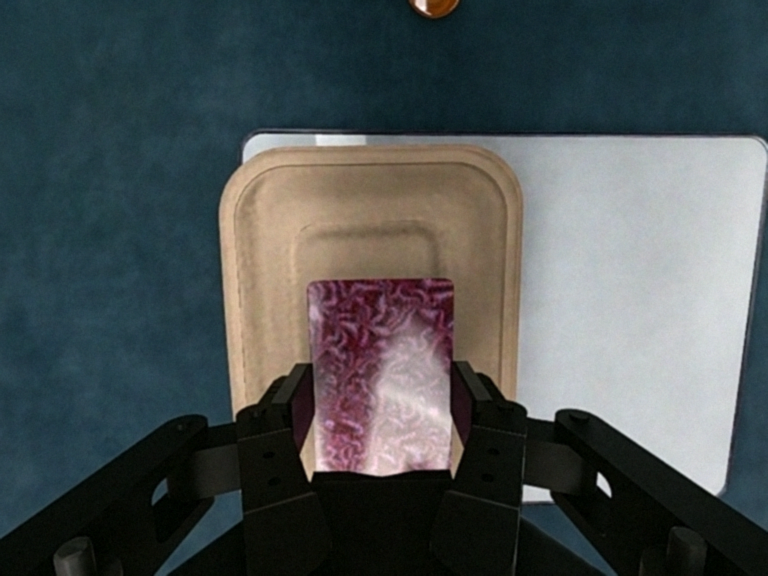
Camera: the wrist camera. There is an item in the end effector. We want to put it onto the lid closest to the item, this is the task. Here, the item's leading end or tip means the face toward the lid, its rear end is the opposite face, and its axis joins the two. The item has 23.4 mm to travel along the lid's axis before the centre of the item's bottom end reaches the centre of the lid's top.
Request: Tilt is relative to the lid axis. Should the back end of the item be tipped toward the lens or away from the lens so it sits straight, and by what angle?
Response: Toward the lens, 2°
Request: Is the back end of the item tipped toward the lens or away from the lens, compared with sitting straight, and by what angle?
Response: Away from the lens, 2°
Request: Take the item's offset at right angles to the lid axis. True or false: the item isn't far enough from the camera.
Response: False
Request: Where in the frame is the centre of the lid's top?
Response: [371, 363]
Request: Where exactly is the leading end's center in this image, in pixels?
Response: [385, 384]
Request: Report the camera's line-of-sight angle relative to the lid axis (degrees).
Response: 20 degrees
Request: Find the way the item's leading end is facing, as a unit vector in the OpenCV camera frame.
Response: [-0.01, -0.18, 0.98]
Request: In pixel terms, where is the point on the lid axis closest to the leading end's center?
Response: [370, 382]
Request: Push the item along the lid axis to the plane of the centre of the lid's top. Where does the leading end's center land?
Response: [385, 364]
